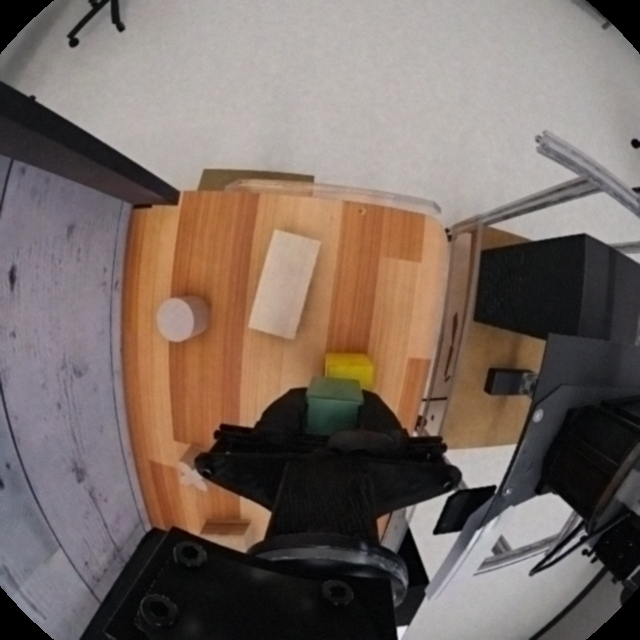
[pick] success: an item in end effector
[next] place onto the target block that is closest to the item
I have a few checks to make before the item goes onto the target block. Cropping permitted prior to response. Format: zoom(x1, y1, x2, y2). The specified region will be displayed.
zoom(260, 320, 380, 440)
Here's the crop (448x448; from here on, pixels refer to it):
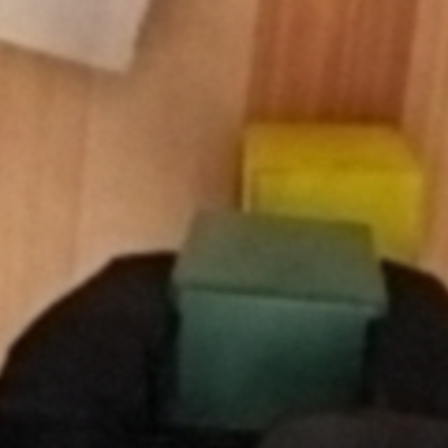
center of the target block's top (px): (335, 249)
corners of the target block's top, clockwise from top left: (250, 166), (427, 167), (414, 327), (245, 327)
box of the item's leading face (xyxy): [177, 202, 374, 382]
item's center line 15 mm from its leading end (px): (271, 338)
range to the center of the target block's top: 17.8 cm
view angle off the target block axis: 21°
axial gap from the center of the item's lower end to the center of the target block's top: 10.2 mm
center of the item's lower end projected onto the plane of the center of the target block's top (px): (270, 272)
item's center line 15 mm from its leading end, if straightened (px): (279, 336)

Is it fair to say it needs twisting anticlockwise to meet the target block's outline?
Yes

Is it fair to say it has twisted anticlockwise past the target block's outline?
No

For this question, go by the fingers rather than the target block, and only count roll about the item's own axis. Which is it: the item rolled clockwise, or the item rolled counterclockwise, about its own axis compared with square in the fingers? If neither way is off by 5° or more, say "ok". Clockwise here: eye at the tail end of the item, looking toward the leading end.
ok

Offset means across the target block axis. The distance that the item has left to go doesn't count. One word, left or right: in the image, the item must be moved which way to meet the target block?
right

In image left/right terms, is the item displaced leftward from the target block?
Yes

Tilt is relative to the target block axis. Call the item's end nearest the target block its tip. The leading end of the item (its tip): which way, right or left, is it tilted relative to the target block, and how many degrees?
Right, 5°
